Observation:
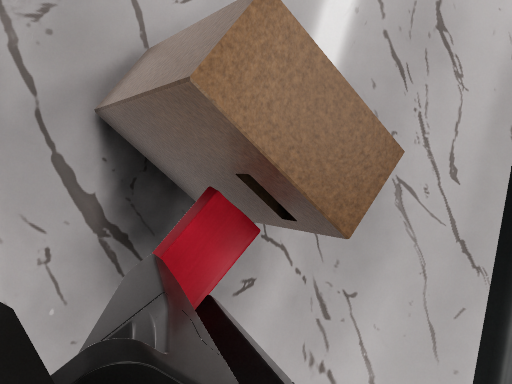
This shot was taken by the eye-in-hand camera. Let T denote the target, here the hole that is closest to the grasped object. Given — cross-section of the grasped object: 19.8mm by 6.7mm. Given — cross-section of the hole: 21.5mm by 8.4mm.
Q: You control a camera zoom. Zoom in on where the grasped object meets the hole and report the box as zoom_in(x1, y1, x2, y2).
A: zoom_in(140, 140, 340, 340)
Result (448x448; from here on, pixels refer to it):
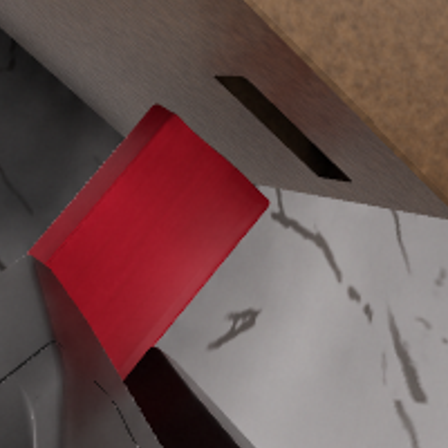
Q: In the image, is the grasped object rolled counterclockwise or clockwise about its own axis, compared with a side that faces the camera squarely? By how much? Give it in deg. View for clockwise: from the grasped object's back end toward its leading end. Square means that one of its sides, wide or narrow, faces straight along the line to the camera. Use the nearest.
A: clockwise, 28.7°
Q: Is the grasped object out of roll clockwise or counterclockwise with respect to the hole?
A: clockwise
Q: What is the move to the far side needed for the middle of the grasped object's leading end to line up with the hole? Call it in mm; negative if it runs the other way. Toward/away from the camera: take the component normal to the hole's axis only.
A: -4.5
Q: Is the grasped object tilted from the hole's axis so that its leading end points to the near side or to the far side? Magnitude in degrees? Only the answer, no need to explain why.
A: near side, 9.6°
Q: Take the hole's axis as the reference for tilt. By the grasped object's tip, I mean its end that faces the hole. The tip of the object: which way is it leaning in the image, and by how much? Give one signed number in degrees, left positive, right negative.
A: -3.9°
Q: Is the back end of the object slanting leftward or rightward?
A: It slants leftward.
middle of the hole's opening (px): (283, 129)
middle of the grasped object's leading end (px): (215, 151)
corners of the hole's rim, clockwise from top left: (211, 75), (244, 76), (354, 183), (318, 177)
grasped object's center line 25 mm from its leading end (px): (90, 301)
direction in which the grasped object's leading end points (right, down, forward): [0.63, -0.76, 0.12]
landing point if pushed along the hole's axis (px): (243, 113)
